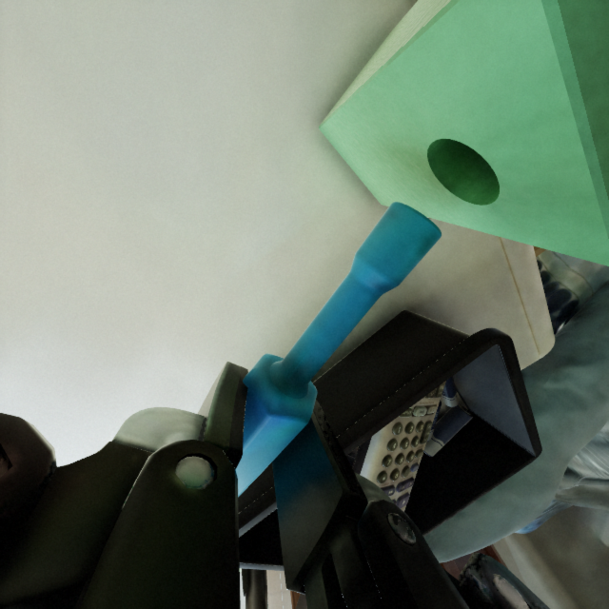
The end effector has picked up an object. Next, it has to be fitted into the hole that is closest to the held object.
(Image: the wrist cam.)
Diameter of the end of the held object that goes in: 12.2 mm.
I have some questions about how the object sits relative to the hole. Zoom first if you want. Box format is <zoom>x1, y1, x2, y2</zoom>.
<zoom>270, 130, 580, 440</zoom>
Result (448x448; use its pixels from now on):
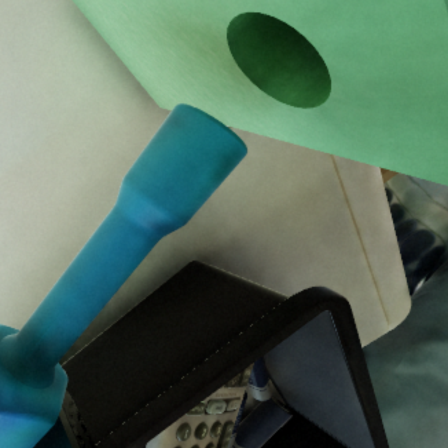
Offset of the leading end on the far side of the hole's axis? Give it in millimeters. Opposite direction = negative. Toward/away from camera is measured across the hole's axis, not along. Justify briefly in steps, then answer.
Leading end at (212, 126), hole at (274, 63)
Gap along the axis ≈ 8.5 mm
Pushed straight in, it lands at (263, 77)
Its miss has a component of 17.5 px away from the camera
Scale that way ≈ 4.03 px/mm
Offset = 17.5 / 4.03 = 4.3 mm
=> 4.3
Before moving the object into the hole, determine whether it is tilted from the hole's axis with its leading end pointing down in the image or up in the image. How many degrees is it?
Up, 8°
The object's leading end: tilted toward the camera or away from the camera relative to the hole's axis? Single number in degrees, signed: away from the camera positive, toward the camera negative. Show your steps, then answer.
If it were straight, the object would be seen about 75° from end-on
It's seen about 79° from end-on
Its rear end leans 79 - 75 = 4° away from the camera, so its leading end points toward the camera
=> -4
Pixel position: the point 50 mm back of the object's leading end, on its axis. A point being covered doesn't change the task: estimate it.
(27, 357)
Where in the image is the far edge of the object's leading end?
(206, 132)
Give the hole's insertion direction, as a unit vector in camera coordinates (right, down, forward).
[0.67, -0.69, -0.28]
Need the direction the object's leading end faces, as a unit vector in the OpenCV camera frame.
[0.55, -0.76, -0.33]
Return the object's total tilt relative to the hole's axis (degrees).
9°
